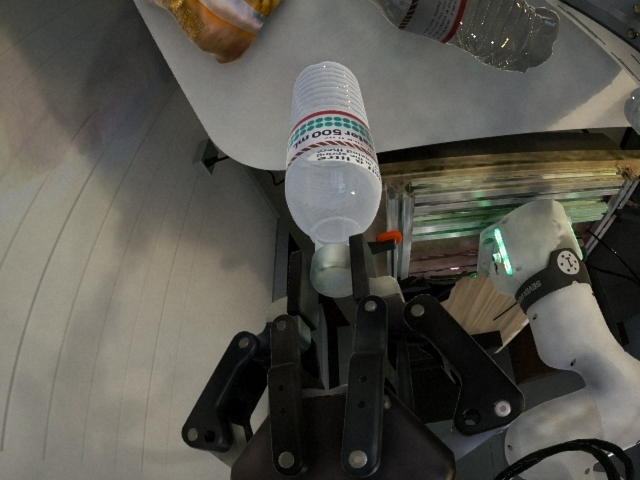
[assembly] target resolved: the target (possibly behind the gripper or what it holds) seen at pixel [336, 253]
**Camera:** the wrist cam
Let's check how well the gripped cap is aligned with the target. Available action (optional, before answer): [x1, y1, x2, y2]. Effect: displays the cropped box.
[290, 230, 390, 330]
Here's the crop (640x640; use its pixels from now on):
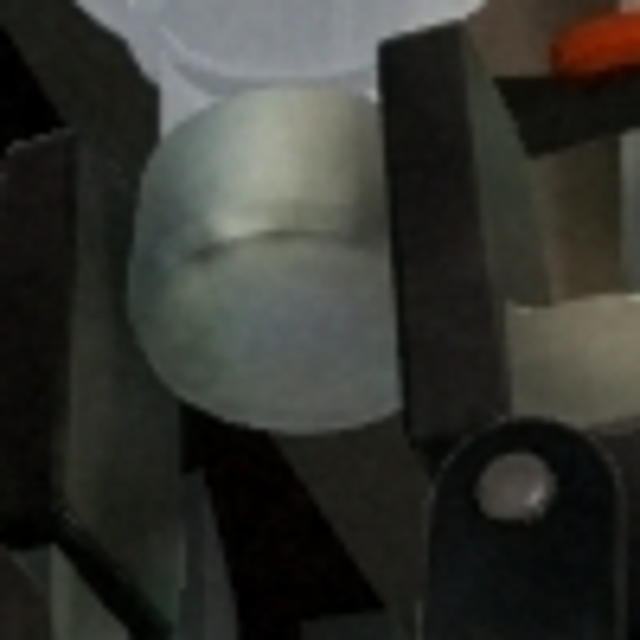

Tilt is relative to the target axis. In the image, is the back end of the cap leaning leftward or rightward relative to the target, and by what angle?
Leftward, 3.7°

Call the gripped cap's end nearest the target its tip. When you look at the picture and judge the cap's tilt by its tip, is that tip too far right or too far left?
The tip is too far right.

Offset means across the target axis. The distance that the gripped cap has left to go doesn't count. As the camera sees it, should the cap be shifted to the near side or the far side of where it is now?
the far side

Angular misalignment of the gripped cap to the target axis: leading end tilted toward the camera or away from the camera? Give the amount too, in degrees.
away, 13.0°
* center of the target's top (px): (299, 151)
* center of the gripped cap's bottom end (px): (303, 207)
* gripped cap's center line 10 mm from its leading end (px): (300, 298)
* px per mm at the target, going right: 11.5
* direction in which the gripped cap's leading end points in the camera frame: [0.06, -0.67, 0.74]
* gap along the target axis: 9 mm
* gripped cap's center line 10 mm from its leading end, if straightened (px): (309, 314)
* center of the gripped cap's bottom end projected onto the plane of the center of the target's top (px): (297, 114)
